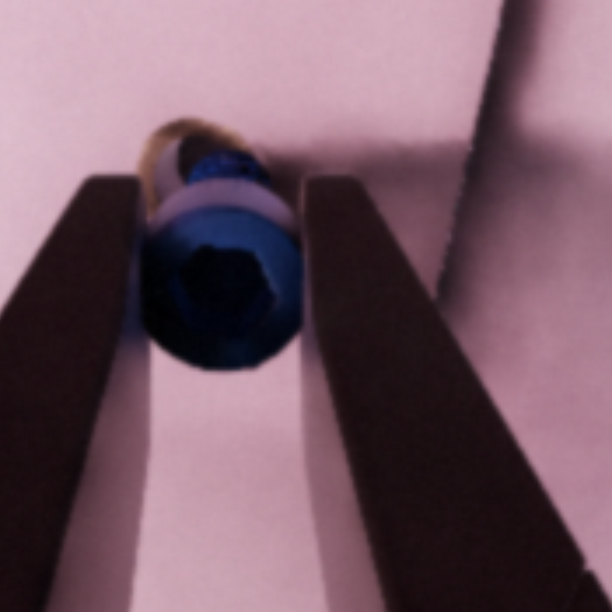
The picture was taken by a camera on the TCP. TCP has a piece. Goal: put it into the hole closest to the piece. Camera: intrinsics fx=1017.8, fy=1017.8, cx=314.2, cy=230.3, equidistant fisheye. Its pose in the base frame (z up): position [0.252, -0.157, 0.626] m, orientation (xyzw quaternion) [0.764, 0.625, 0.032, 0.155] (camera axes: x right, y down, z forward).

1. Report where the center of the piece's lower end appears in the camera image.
[229, 188]
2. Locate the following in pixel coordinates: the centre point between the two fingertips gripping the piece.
[210, 216]
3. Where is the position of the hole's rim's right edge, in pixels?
[245, 184]
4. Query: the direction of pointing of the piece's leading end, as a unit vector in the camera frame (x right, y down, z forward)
[-0.06, -0.30, 0.95]
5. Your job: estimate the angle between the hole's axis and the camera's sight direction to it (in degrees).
20
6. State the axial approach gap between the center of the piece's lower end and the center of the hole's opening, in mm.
1.4
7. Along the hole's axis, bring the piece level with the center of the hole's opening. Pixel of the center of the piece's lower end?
[233, 185]
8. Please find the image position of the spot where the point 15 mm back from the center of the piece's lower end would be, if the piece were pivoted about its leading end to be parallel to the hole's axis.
[188, 232]
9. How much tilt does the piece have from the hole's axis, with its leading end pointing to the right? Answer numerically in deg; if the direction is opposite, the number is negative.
-12
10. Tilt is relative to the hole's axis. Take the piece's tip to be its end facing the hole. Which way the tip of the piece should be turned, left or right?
It should be turned to the right.
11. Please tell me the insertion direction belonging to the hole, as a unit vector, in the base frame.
[0.00, 0.00, -1.00]
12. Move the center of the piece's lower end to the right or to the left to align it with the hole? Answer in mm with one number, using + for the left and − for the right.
3.4
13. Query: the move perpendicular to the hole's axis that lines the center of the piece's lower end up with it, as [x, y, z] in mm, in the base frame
[-0.9, -3.3, 0.0]
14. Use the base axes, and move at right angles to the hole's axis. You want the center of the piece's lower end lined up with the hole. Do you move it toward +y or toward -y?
-y
